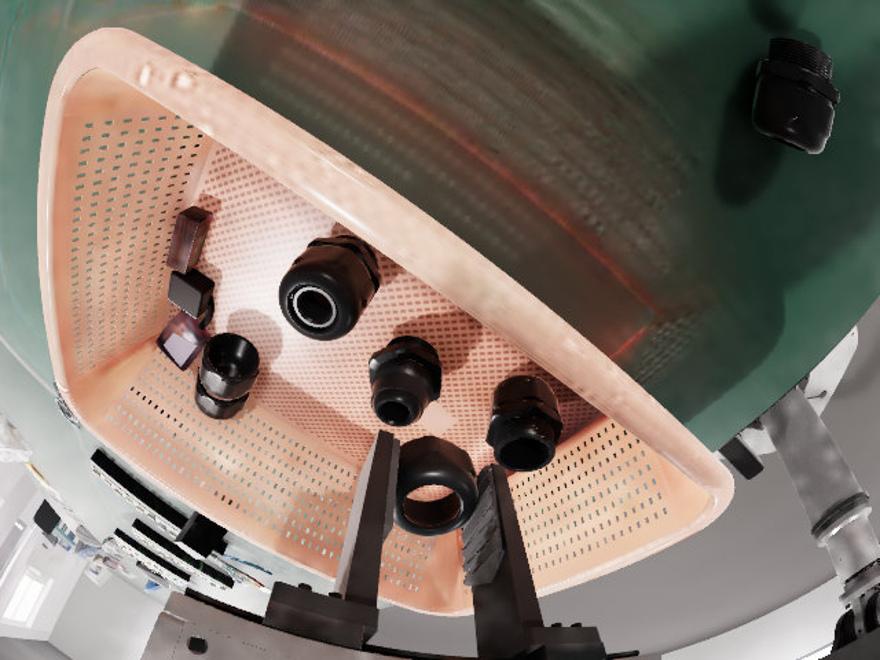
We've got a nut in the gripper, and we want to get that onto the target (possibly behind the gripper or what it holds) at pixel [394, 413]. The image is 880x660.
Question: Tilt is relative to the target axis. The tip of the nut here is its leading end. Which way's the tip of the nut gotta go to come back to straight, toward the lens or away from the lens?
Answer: Toward

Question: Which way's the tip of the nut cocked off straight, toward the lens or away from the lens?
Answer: Away

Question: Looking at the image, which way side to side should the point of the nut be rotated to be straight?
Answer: Right

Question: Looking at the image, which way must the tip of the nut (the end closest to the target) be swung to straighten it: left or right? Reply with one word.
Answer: right

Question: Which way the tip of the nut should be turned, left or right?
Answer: It should be turned to the right.

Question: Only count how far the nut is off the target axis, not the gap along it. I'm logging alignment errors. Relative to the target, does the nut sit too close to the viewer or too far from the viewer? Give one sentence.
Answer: It sits too far from the viewer.

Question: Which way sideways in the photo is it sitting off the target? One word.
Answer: right
